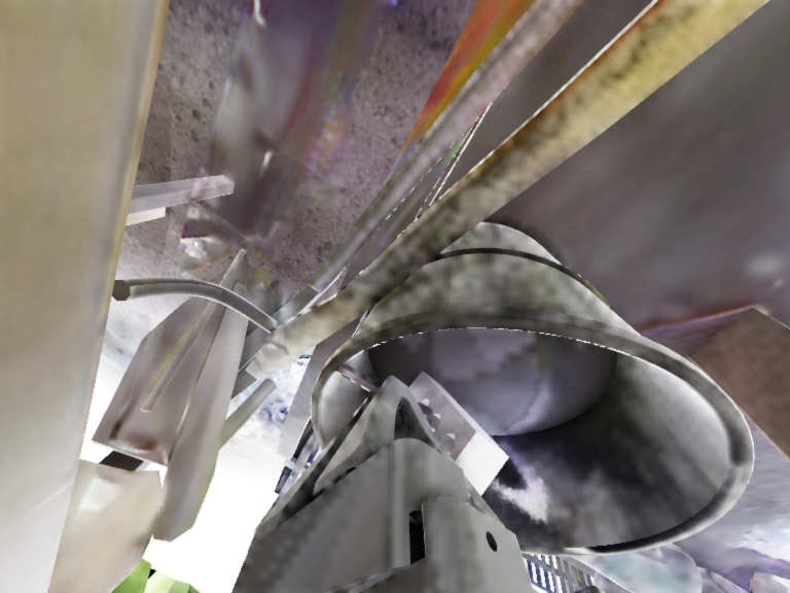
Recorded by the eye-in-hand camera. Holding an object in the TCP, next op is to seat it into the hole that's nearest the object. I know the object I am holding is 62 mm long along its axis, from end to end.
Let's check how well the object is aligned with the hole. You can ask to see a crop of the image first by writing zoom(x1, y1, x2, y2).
zoom(370, 320, 510, 460)
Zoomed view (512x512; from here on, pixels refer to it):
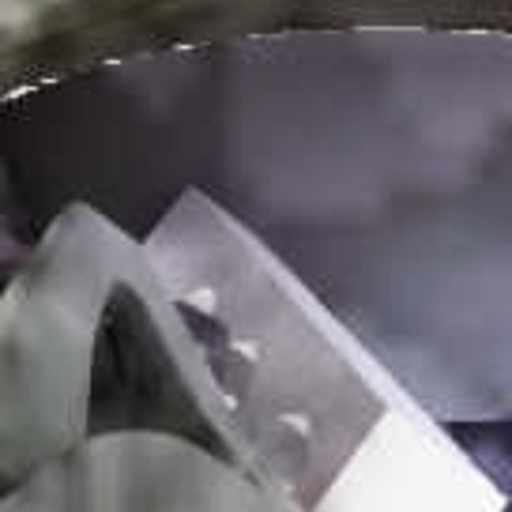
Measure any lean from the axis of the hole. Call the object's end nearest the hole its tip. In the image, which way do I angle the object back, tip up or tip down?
Tip down
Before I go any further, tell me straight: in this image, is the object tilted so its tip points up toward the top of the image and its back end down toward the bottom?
Yes
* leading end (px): [205, 358]
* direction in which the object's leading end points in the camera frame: [0.74, 0.57, 0.35]
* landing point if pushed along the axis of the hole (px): [250, 393]
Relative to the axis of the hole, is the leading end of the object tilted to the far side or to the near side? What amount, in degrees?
11° to the far side
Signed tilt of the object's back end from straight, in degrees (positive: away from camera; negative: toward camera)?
-11°
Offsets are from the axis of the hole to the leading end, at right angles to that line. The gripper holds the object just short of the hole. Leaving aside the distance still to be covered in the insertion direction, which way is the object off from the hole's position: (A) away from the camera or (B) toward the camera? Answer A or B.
B
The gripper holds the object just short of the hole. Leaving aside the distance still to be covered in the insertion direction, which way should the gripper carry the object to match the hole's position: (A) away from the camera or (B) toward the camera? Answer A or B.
A
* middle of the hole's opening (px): [228, 377]
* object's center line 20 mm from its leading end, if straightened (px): [108, 284]
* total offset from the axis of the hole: 8.0 mm
